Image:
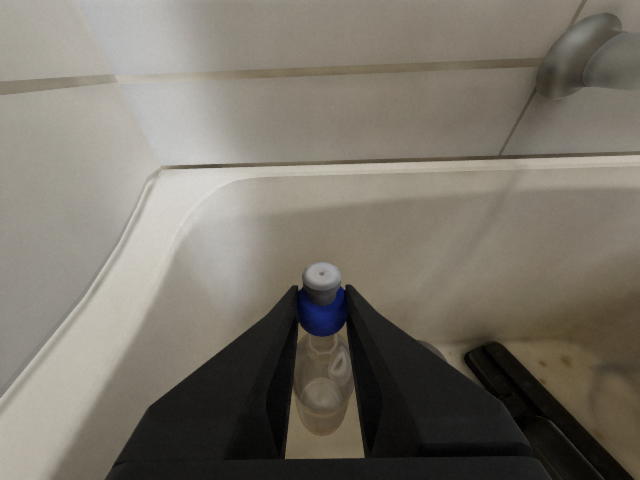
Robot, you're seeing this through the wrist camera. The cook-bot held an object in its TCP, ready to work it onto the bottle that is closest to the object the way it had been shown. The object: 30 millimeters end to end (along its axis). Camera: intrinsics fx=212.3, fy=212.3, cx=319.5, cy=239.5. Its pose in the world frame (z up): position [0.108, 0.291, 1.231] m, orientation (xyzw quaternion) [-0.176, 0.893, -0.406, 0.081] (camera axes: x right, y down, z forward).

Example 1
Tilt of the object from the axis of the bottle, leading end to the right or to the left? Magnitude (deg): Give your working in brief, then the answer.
Leading end at (322, 313)
30 mm back along its center line: (321, 273)
If it were straight, that would be at (322, 279)
The difference has a component of 1.1 px to the left
At about 2.18 px/mm, that's 1.1 / 2.18 = 0.5 mm
Its top leans asin(0.5 / 30) = 1° that way, so its leading end points to the right
=> 1° right

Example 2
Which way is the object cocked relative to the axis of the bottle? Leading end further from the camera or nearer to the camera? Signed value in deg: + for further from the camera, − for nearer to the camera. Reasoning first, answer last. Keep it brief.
Leading end at (322, 313)
30 mm back along its center line: (321, 273)
If it were straight, that would be at (322, 279)
The difference has a component of 5.4 px further from the camera
At about 1.72 px/mm, that's 5.4 / 1.72 = 3.1 mm
Its top leans asin(3.1 / 30) = 6° that way, so its leading end points nearer to the camera
=> -6

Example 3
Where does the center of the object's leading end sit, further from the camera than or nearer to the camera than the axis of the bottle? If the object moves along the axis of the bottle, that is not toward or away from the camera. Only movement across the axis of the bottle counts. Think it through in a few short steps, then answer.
Leading end at (322, 313), bottle at (323, 339)
Gap along the axis ≈ 42.3 mm
Pushed straight on, it lands at (321, 346)
Its miss has a component of 7.4 px nearer to the camera
Scale that way ≈ 1.49 px/mm
Offset = 7.4 / 1.49 = 5.0 mm
=> Nearer

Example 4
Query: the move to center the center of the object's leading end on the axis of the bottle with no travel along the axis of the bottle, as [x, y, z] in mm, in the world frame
[1.1, -4.9, 0.0]

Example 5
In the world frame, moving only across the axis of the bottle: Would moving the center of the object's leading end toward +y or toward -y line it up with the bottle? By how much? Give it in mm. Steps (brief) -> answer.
Move to the right ≈ 0.7 mm, along [-0.93, -0.36, 0.00]
Move further from the camera ≈ 5.0 mm, along [0.36, -0.93, 0.00]
y: 0.7 × -0.36 + 5.0 × -0.93 = -4.9 mm
=> 4.9 mm -y

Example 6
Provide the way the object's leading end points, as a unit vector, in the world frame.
[-0.05, 0.09, -0.99]

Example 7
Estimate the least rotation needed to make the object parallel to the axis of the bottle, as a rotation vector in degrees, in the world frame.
[-5, -3, 0]
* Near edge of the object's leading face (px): (321, 336)
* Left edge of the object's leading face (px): (298, 313)
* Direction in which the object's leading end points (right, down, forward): [0.02, 0.82, 0.57]
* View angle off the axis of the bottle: 24°
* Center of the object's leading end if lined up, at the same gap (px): (323, 305)
